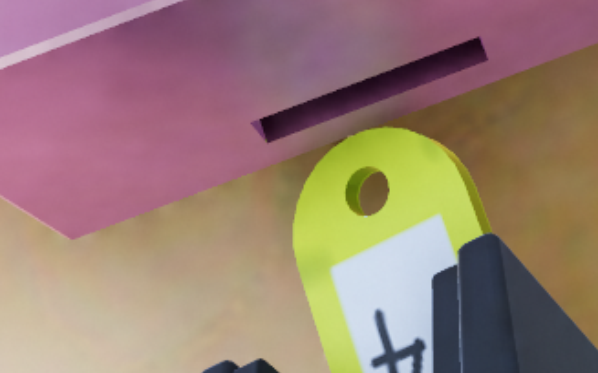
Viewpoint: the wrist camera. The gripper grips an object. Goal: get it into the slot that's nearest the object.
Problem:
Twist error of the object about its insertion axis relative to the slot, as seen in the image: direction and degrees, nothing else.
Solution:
counterclockwise 19°

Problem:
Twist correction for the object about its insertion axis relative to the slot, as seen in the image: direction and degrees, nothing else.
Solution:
clockwise 19°

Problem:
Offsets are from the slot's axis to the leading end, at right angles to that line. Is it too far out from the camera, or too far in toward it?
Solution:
Too far out from the camera, 10 mm.

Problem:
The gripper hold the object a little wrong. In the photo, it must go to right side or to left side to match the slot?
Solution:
Right side

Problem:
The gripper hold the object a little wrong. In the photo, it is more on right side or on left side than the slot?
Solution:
Left side

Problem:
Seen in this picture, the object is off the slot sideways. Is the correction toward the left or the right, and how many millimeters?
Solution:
Toward the right, 3 mm

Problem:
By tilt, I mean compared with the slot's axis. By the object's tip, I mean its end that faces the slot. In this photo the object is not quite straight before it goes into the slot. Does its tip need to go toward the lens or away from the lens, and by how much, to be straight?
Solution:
Away from the lens, 2°

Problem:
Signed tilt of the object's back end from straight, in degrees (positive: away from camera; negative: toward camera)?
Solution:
+2°
